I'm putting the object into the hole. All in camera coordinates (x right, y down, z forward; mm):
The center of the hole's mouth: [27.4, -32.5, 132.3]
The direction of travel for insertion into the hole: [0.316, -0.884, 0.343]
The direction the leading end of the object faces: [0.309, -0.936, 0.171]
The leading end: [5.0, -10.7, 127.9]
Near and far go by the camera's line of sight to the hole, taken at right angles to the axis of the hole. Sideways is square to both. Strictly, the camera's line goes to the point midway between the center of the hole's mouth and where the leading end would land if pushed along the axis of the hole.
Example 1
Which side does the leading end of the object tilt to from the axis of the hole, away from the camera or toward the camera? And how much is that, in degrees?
toward, 10°
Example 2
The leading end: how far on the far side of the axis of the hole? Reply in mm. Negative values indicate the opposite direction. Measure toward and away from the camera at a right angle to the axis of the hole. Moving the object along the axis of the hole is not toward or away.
4.6
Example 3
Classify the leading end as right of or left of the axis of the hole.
left
